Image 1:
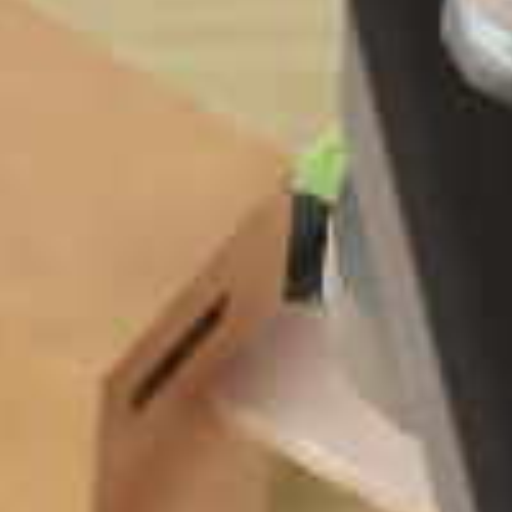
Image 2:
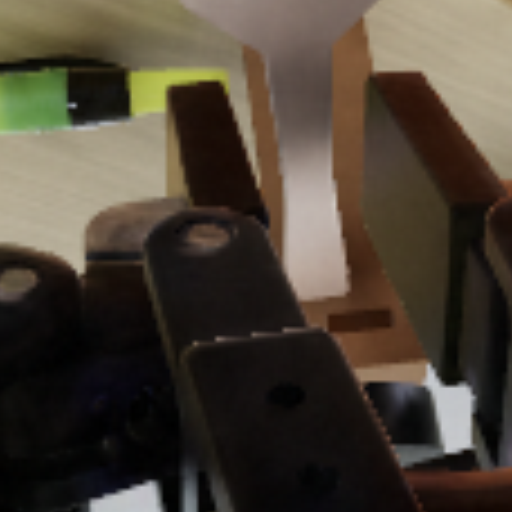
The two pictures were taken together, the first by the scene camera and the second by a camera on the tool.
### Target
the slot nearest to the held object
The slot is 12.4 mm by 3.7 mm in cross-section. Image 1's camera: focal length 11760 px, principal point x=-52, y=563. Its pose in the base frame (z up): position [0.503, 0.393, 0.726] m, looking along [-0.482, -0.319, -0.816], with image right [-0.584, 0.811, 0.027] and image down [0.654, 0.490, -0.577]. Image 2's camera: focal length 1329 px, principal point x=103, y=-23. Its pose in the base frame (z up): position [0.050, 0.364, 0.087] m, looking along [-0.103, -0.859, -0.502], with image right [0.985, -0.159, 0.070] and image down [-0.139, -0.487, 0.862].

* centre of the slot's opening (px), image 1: x=180, y=352
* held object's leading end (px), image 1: x=240, y=347
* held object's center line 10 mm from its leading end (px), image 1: x=350, y=411
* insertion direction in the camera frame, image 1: [-0.81, -0.49, 0.32]
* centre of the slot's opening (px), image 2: x=359, y=321
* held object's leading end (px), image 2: x=316, y=291
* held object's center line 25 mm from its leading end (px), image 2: x=313, y=249
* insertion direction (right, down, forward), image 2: [0.16, 0.49, 0.86]
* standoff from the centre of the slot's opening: 1.0 mm
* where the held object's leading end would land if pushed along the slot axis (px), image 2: x=317, y=293
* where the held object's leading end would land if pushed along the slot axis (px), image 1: x=229, y=340
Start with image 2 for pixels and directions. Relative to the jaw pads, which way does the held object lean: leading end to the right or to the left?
right
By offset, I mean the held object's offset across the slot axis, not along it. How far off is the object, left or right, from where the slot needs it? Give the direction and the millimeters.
7.6 mm left
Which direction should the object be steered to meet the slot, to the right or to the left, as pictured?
It should be steered to the right.
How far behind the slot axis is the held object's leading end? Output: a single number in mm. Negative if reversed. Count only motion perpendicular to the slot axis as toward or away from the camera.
5.0
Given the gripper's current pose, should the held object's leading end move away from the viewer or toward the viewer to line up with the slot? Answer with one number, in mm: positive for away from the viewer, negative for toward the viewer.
-5.0
